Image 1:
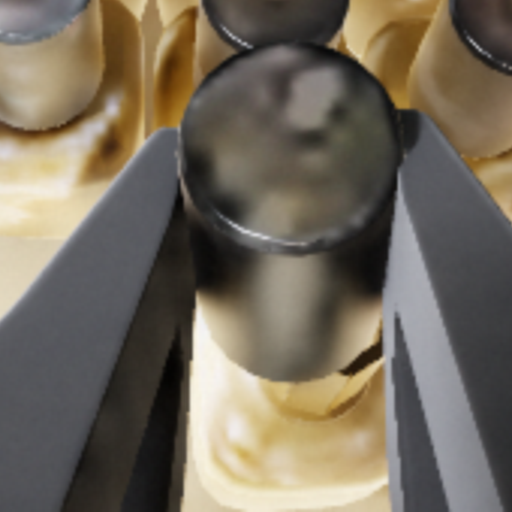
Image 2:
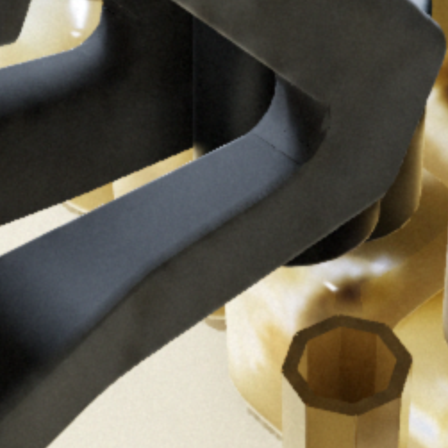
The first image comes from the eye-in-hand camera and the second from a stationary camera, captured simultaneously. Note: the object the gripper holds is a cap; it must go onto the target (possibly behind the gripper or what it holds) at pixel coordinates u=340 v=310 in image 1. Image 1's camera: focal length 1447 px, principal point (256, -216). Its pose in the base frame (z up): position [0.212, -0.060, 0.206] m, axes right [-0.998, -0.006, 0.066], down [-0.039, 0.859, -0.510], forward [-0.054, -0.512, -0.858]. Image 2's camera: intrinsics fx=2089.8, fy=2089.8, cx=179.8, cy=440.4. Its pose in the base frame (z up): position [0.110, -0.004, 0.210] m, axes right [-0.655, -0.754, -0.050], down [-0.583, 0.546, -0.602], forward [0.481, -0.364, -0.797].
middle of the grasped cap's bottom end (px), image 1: (291, 290)
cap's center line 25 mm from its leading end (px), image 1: (290, 165)
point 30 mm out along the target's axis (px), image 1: (385, 231)
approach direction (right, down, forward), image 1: [-0.07, 0.51, 0.86]
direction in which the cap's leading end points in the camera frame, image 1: [0.02, 0.62, 0.78]
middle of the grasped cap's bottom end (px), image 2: (286, 213)
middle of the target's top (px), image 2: (347, 364)
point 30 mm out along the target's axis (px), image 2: (352, 124)
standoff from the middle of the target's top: 16.3 mm
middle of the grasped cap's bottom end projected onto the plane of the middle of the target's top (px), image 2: (288, 336)
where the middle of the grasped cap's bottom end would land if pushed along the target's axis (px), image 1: (276, 327)
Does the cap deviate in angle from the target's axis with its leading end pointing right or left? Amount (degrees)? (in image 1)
right, 5°
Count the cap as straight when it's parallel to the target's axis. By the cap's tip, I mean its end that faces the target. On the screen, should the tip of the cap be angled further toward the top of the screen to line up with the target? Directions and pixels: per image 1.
Yes
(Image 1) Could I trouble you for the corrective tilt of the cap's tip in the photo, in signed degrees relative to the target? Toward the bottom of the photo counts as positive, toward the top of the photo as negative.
-8°
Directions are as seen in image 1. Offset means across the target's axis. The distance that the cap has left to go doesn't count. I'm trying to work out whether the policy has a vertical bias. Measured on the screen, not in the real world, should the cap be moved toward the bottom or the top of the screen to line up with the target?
Top
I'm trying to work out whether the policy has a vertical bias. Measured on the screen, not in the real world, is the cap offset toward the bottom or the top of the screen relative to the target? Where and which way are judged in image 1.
Bottom
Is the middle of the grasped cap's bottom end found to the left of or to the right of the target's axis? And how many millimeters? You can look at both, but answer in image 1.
left, 6.1 mm
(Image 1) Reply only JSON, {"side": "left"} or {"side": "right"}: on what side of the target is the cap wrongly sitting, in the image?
{"side": "left"}
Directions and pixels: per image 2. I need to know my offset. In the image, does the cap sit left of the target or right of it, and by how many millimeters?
Left of it, 5.3 mm
